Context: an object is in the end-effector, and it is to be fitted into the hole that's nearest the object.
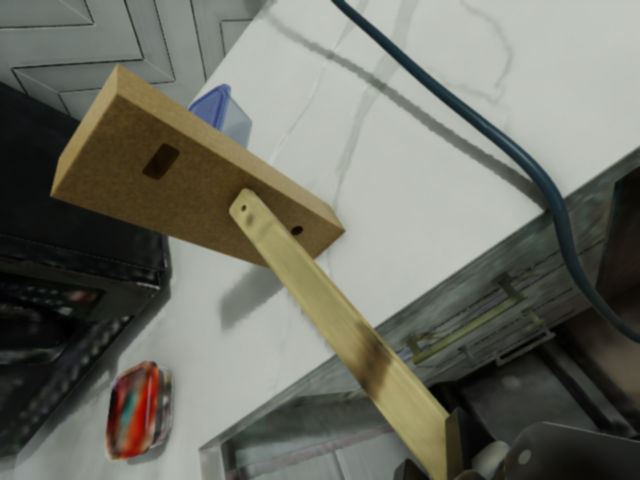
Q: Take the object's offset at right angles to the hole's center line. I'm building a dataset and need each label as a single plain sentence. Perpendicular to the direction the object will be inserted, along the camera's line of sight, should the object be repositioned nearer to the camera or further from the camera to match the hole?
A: It should be repositioned further from the camera.

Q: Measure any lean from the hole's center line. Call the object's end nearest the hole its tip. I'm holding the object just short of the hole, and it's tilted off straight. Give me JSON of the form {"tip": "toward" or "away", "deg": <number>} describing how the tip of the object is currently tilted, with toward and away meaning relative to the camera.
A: {"tip": "away", "deg": 3}

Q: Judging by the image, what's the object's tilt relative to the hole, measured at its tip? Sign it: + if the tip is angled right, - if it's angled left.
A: -12°

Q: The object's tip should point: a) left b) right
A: b
